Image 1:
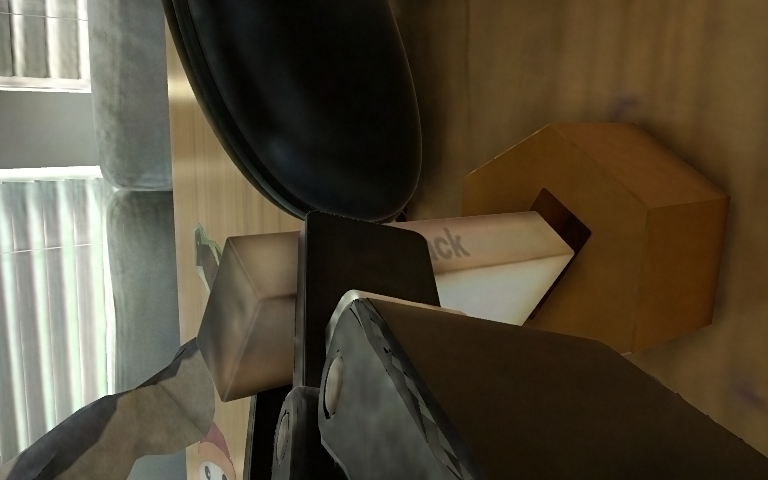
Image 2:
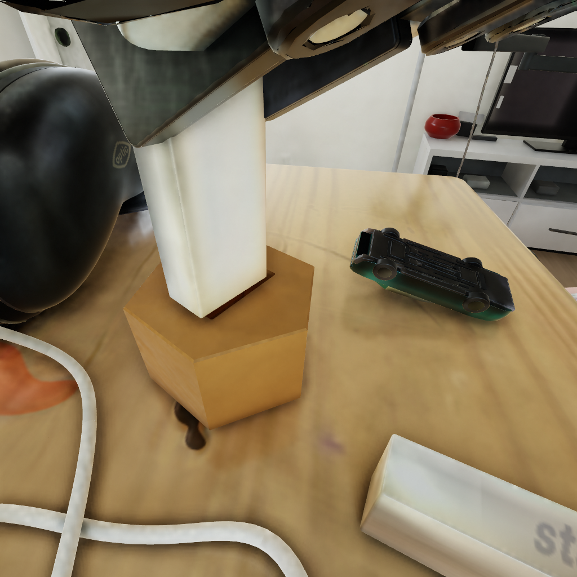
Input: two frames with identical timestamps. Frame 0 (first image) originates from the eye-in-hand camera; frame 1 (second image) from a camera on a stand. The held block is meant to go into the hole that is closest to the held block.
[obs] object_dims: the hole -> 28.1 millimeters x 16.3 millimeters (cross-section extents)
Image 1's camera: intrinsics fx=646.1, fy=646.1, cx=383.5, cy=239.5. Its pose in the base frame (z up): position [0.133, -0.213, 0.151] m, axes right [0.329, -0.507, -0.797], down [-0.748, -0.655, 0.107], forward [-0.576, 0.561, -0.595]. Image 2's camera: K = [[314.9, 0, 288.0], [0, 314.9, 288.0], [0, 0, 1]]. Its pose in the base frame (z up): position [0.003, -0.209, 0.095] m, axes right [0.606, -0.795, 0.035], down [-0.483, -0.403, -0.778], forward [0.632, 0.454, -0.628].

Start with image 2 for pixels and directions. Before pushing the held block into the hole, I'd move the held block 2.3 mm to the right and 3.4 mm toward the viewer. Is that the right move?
No. That move goes the wrong way. Move the held block 2.3 mm to the right and 3.4 mm away from the viewer. Then slide it straight in.

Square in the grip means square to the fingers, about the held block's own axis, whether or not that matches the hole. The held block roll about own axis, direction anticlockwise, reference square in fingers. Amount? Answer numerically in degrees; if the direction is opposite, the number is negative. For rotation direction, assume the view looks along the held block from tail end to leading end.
0
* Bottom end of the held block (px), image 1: (527, 271)
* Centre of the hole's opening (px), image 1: (537, 255)
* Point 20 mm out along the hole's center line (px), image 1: (476, 266)
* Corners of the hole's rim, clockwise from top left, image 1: (543, 186), (592, 232), (531, 321), (491, 274)
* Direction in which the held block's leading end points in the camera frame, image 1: [0.80, -0.08, 0.60]
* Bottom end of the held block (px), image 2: (220, 286)
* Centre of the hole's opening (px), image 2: (227, 284)
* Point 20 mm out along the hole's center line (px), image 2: (221, 227)
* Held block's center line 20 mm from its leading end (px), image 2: (213, 226)
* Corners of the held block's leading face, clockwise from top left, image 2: (169, 297), (235, 260), (267, 277), (201, 319)
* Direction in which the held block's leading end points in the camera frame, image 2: [-0.04, 0.79, 0.61]
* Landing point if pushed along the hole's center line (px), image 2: (221, 291)
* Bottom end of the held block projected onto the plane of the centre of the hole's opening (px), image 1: (532, 270)

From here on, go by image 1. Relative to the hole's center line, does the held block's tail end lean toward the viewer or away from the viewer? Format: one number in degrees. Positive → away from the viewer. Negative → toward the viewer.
0

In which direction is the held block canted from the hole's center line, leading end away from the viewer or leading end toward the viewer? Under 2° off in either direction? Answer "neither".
neither
